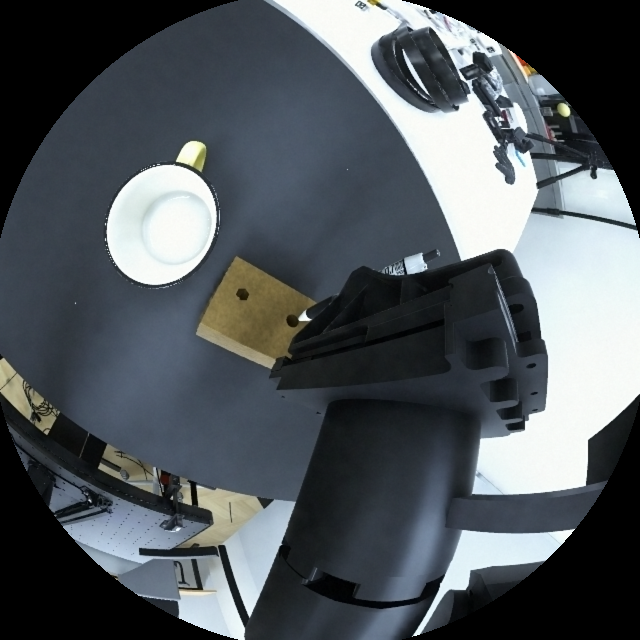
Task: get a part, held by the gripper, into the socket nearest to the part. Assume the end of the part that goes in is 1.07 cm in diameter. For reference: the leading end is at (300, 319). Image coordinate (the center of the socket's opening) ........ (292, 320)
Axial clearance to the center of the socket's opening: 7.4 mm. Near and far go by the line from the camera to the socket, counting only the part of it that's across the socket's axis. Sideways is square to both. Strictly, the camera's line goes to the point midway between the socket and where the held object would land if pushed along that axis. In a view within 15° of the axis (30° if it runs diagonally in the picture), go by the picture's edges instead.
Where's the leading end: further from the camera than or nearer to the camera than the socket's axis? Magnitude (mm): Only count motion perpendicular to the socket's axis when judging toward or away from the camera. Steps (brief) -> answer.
Leading end at (300, 319), socket at (292, 320)
Gap along the axis ≈ 7.4 mm
Pushed straight in, it lands at (296, 321)
Its miss has a component of 3.2 px further from the camera
Scale that way ≈ 0.88 px/mm
Offset = 3.2 / 0.88 = 3.6 mm
Final answer: 3.6 mm further
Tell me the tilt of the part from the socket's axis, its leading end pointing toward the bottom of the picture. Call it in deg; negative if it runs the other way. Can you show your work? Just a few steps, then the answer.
Leading end at (300, 319)
50 mm back along its center line: (333, 302)
If it were straight, that would be at (332, 301)
The difference has a component of 1.5 px toward the bottom of the picture
At about 1.31 px/mm, that's 1.5 / 1.31 = 1.1 mm
Its rear end leans asin(1.1 / 50) = 1° that way, so its leading end points toward the top of the picture
Final answer: -1
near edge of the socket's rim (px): (287, 323)
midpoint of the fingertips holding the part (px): (365, 275)
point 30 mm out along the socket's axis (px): (309, 311)
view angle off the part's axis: 35°
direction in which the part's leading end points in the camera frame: [-0.58, 0.25, 0.77]
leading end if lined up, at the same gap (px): (296, 318)
